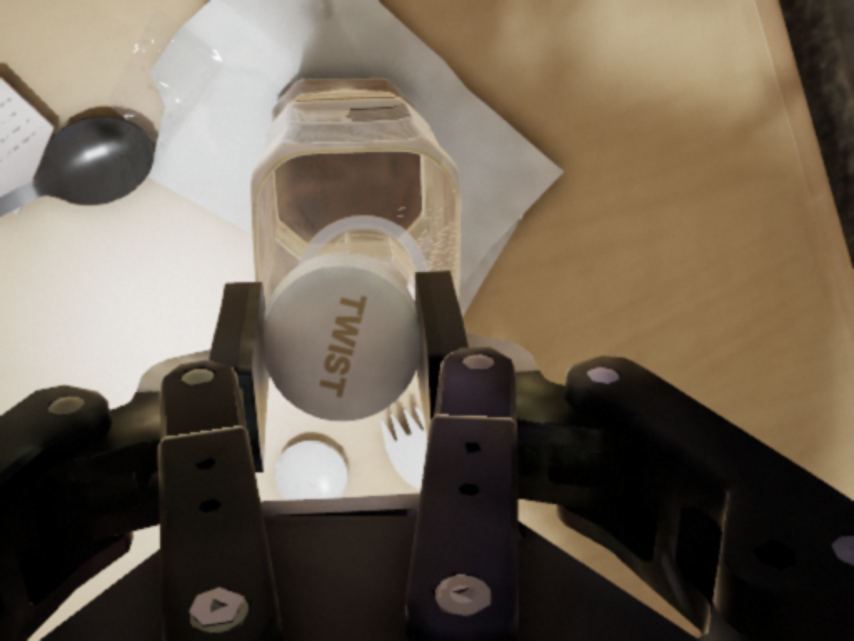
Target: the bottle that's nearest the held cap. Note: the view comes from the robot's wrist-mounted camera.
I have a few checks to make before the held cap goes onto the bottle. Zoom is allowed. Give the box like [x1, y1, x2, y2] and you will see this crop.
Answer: [200, 120, 530, 450]
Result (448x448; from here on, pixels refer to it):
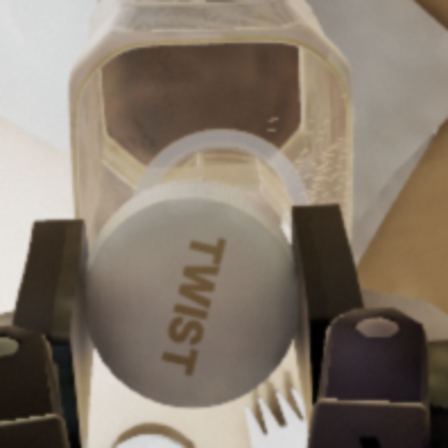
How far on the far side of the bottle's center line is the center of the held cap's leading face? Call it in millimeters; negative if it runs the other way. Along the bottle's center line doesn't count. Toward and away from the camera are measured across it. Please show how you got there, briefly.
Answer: Leading end at (192, 283), bottle at (226, 252)
Gap along the axis ≈ 20.9 mm
Pushed straight on, it lands at (189, 240)
Its miss has a component of 16.1 px towards the camera
Scale that way ≈ 5.62 px/mm
Offset = 16.1 / 5.62 = 2.9 mm
=> -2.9
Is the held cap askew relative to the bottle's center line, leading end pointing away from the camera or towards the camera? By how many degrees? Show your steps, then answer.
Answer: If it were straight, the held cap would be seen about 21° from end-on
It's seen about 7° from end-on
Its rear end leans 21 - 7 = 14° towards the camera, so its leading end points away from the camera
=> away, 14°
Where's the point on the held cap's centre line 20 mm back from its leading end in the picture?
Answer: (191, 301)
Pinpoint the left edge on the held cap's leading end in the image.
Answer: (86, 293)
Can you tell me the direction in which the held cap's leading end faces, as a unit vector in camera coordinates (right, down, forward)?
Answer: [-0.09, -0.11, 0.99]
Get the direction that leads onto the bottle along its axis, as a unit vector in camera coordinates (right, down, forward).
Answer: [-0.10, -0.34, 0.93]
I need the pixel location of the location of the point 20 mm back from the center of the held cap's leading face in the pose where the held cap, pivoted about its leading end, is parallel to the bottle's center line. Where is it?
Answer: (194, 334)
